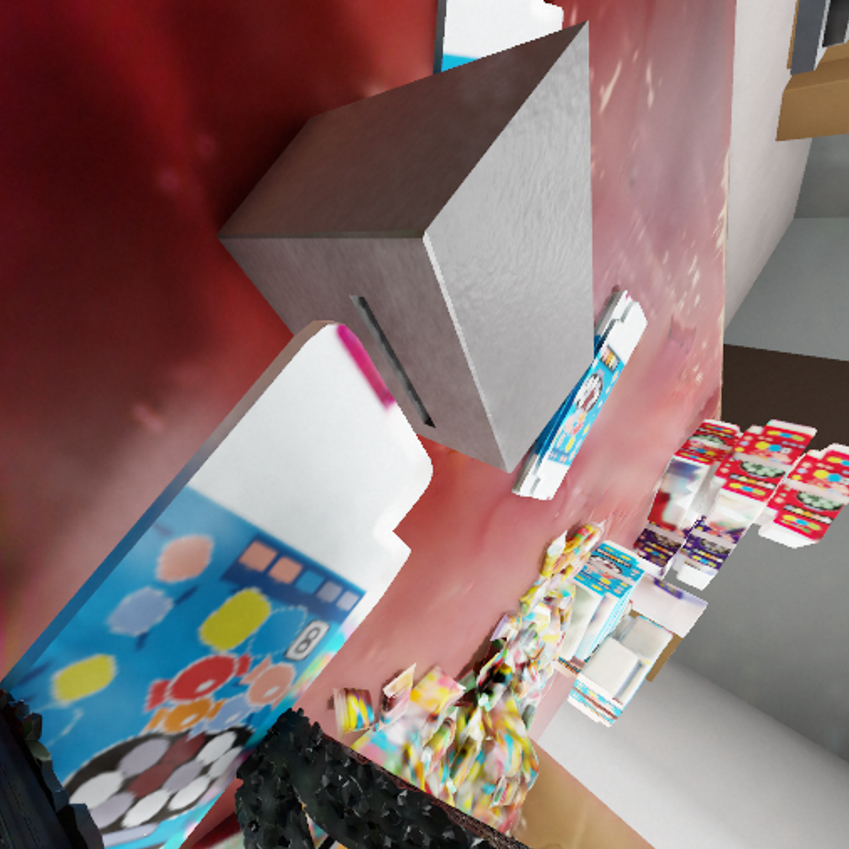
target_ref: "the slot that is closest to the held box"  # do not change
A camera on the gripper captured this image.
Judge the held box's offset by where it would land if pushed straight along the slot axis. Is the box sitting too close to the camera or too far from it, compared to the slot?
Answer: Too close

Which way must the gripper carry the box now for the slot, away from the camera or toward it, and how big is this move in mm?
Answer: Away from the camera, 26.6 mm.

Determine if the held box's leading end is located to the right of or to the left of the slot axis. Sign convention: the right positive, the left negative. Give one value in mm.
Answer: 3.1

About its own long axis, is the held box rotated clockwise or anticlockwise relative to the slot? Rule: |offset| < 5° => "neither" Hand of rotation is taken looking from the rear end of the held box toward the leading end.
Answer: neither

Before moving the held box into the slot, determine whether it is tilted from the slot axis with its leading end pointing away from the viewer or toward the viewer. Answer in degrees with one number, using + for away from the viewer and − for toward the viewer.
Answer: -1

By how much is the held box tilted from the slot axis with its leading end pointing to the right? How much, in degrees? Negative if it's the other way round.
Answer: 2

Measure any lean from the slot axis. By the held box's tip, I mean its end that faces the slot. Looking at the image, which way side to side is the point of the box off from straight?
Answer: Right

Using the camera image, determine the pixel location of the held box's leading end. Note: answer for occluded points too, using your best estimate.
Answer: [394, 406]

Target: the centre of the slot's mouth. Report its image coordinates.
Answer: [399, 372]

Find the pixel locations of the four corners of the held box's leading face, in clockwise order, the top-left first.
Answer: [330, 311], [344, 315], [436, 467], [425, 461]

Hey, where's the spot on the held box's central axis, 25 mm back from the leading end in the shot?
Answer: [298, 523]

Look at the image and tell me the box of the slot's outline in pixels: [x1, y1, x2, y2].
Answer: [348, 294, 436, 428]

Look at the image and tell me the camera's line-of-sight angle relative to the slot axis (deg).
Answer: 68

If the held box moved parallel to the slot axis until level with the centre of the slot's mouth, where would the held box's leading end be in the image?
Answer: [450, 331]
